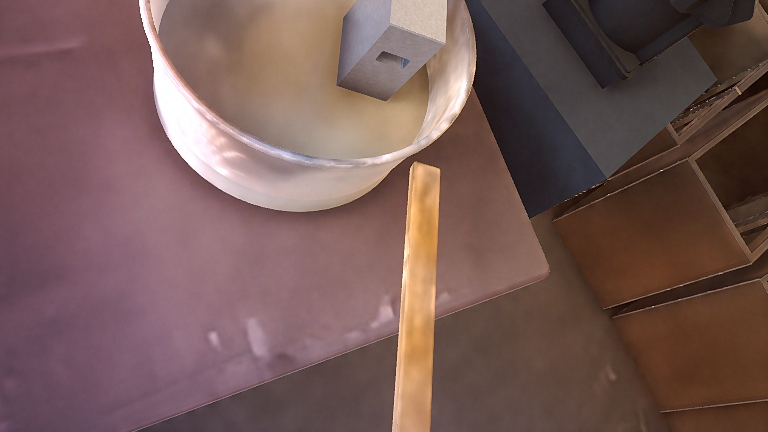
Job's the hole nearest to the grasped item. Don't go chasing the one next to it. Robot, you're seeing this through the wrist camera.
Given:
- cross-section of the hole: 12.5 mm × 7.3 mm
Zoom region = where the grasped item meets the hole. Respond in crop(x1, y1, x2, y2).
crop(230, 0, 630, 400)
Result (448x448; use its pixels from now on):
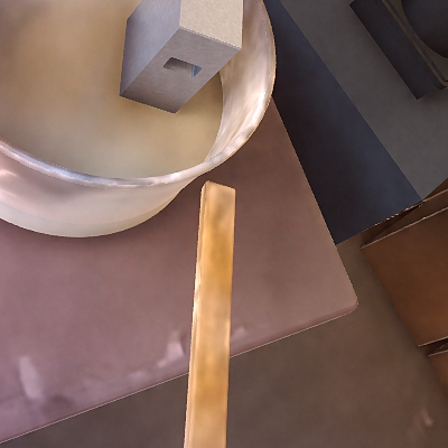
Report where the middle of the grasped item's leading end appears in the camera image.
(218, 188)
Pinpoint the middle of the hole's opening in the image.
(182, 67)
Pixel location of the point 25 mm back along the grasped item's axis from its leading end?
(215, 253)
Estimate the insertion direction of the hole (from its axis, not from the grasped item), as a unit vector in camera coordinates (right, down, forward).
[0.06, -0.92, 0.39]
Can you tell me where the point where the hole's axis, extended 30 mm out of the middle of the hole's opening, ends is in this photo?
(177, 143)
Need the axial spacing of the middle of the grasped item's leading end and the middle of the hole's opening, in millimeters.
50.6
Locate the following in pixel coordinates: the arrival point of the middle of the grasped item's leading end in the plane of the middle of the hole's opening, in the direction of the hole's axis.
(225, 53)
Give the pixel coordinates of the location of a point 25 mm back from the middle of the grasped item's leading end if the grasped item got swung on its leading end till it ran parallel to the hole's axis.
(215, 262)
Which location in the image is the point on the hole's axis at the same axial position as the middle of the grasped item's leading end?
(173, 198)
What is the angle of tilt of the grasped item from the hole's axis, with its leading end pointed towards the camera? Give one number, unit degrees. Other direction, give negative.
-13.2
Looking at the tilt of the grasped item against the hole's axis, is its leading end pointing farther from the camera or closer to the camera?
farther
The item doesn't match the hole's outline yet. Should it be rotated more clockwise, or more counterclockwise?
It should be rotated more clockwise.
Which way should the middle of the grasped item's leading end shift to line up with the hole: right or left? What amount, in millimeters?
14.3 mm left
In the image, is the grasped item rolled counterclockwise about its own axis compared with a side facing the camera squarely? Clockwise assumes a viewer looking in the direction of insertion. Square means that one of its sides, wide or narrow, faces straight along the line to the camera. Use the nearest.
no
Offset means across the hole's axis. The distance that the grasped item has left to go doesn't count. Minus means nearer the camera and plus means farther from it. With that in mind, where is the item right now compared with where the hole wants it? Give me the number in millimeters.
-9.7 mm
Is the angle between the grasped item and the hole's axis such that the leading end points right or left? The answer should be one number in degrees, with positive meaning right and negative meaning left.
0.6
